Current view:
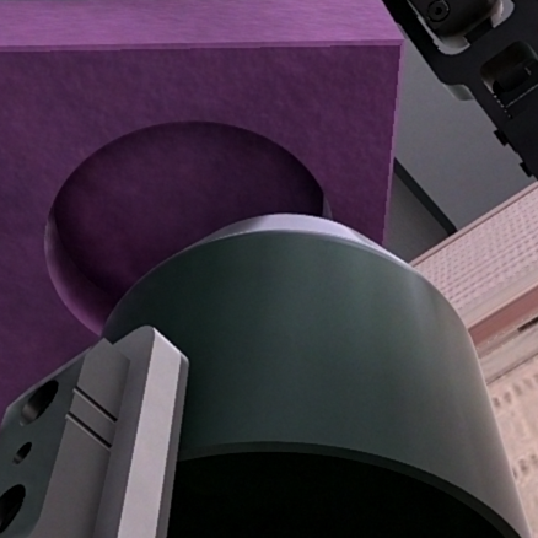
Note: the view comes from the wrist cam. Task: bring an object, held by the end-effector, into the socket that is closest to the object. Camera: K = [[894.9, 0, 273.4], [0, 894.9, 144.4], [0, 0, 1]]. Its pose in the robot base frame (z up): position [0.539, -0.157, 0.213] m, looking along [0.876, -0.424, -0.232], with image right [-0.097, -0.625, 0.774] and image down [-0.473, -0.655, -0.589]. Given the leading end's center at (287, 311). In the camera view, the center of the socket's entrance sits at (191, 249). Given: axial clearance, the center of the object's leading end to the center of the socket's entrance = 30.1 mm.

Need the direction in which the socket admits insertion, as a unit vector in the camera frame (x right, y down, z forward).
[-0.10, -0.47, 0.88]

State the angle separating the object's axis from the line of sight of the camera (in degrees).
40 degrees

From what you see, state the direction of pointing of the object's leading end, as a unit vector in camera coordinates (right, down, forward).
[0.03, -0.50, 0.87]

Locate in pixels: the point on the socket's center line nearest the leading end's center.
(194, 332)

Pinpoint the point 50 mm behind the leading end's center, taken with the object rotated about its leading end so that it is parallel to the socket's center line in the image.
(321, 509)

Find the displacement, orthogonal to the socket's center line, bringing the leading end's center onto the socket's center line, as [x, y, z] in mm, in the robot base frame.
[0.0, 9.2, -17.7]

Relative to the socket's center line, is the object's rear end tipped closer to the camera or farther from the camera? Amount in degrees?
farther, 1 degree

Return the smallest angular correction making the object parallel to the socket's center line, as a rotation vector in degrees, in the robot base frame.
[0, 7, 3]

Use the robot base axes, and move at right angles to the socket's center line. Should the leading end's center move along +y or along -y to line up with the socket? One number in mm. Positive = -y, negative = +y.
-9.2

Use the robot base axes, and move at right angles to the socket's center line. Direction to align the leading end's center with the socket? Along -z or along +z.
-z

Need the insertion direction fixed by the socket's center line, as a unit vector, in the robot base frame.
[1.00, 0.00, 0.00]

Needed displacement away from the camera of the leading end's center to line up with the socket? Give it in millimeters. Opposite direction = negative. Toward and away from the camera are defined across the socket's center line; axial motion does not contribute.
2.8

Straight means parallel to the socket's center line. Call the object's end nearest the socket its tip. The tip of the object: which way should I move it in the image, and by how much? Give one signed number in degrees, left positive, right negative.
7°
